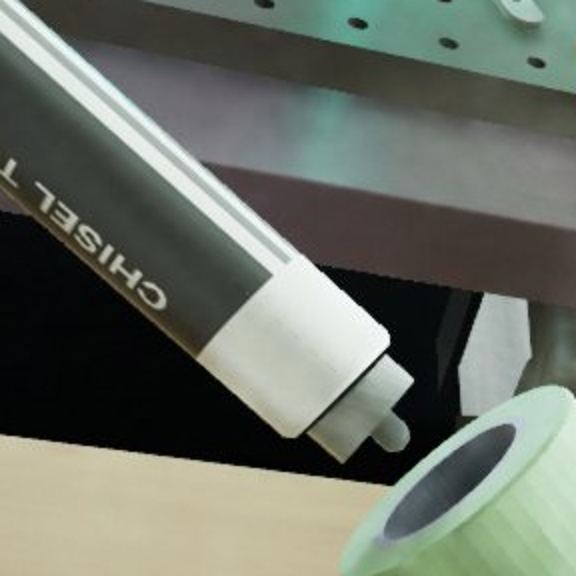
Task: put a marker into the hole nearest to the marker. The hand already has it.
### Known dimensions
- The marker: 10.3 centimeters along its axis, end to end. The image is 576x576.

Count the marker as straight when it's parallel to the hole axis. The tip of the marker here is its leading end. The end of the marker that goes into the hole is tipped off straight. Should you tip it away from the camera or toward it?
away
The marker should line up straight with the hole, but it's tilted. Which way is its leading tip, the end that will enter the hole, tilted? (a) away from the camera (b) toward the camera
b
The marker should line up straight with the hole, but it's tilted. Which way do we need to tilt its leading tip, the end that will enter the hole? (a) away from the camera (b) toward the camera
a
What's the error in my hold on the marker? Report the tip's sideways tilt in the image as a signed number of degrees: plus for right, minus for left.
9°
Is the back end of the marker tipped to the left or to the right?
left
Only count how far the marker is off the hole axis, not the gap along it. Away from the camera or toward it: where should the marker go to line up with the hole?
Toward it
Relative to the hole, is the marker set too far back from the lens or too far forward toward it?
Too far back from the lens, 3.9 mm.
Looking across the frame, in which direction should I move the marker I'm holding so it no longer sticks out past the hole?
To the right.
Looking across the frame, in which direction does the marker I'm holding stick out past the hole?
To the left.
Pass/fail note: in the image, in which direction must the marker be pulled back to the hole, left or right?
Right
